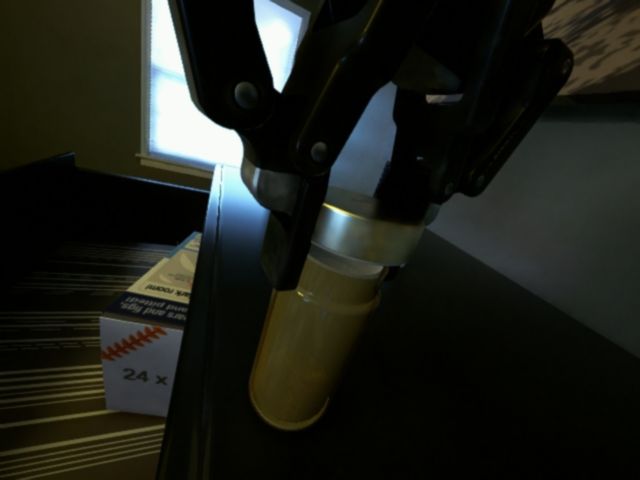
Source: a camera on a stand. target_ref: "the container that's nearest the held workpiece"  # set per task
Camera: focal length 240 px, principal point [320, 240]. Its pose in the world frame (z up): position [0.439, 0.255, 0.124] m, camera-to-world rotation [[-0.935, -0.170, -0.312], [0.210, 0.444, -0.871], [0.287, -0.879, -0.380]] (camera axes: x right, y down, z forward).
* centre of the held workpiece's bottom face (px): [350, 235]
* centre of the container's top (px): [332, 273]
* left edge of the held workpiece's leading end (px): [294, 217]
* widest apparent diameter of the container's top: 104 px
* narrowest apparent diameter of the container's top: 51 px
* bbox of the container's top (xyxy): [282, 247, 380, 308]
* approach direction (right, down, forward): [-0.29, 0.88, 0.38]
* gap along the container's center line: 19.2 mm
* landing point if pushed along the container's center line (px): [334, 278]

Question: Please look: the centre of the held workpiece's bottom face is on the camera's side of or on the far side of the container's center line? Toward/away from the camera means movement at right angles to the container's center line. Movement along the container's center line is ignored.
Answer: camera's side

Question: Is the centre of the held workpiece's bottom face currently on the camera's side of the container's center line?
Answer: yes

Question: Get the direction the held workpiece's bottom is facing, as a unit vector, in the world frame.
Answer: [-0.02, 0.04, -1.00]

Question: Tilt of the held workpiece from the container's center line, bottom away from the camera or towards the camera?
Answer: towards

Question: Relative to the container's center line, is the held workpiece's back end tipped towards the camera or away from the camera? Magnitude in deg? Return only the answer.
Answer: 2° away

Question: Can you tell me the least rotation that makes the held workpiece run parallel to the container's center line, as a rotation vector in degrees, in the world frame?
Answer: [-2, -1, 0]

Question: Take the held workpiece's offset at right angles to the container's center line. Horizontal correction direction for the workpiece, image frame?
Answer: left

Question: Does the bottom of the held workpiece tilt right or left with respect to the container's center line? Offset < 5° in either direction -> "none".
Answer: none

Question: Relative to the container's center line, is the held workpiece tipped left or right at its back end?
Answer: left
